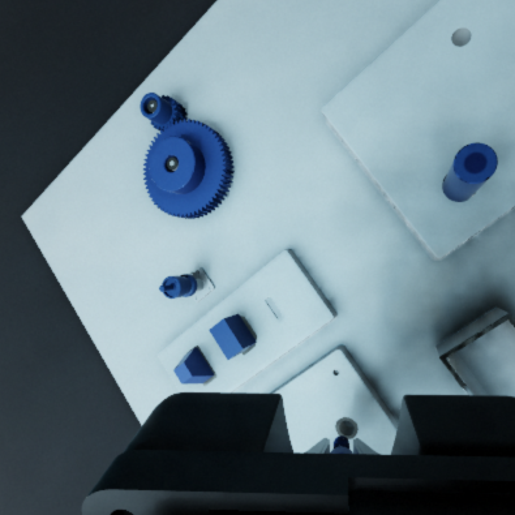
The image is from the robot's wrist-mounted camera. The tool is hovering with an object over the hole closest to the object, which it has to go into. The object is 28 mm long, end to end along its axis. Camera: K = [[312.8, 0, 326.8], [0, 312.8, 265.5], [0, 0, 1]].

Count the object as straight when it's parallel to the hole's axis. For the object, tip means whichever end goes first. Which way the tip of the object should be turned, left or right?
It should be turned to the right.
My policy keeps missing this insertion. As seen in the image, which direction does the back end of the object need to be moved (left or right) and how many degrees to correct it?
Left, 7 degrees
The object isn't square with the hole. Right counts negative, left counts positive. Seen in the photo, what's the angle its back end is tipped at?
-7°
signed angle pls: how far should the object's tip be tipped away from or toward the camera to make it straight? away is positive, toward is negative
-14°
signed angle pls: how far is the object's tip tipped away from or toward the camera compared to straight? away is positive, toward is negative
+14°
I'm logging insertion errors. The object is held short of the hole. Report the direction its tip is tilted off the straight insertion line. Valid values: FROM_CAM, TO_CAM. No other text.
FROM_CAM
